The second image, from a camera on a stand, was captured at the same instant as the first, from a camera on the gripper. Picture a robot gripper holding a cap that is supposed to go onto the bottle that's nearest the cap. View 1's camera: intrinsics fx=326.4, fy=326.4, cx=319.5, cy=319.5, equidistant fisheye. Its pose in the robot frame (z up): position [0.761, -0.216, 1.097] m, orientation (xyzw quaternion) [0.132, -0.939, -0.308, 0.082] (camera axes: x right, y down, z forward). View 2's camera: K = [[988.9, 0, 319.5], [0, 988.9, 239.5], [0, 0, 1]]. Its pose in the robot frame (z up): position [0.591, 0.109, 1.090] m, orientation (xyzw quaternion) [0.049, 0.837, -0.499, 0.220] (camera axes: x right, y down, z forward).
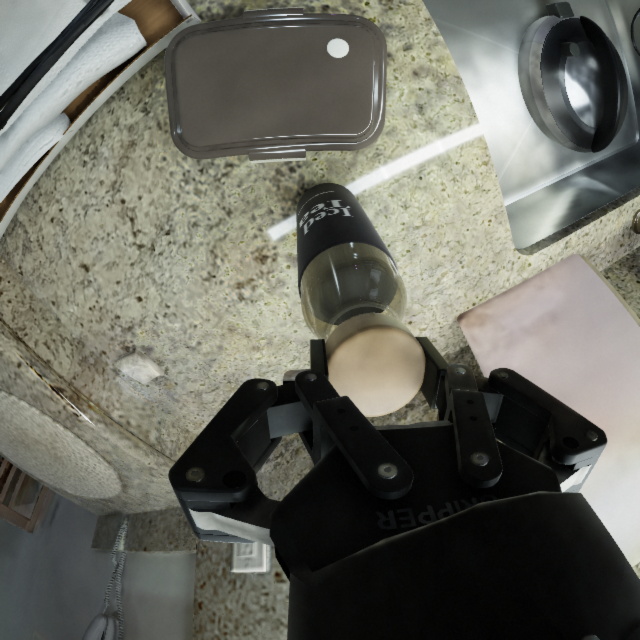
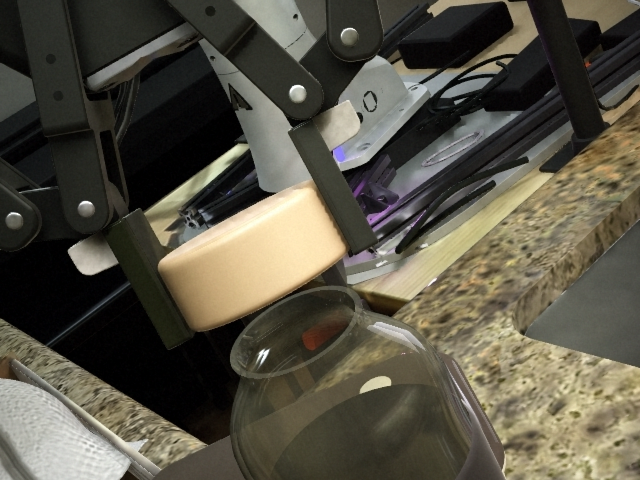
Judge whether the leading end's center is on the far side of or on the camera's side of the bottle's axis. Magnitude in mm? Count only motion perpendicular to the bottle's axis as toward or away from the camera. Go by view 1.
far side, 2.6 mm
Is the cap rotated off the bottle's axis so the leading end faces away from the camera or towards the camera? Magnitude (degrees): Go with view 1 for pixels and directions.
away, 17°
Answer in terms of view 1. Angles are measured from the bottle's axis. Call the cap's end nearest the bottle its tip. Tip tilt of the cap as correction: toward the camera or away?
As correction, the tip should be tilted 17° toward the camera.
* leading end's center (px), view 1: (369, 356)
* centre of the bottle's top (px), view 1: (363, 333)
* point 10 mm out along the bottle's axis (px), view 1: (366, 345)
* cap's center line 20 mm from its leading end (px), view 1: (376, 375)
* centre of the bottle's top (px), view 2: (294, 329)
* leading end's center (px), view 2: (273, 287)
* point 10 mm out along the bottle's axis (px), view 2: (279, 301)
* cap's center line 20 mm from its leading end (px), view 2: (238, 223)
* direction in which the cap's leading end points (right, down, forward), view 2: [0.47, 0.87, 0.12]
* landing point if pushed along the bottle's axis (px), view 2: (298, 332)
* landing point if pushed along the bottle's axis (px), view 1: (364, 337)
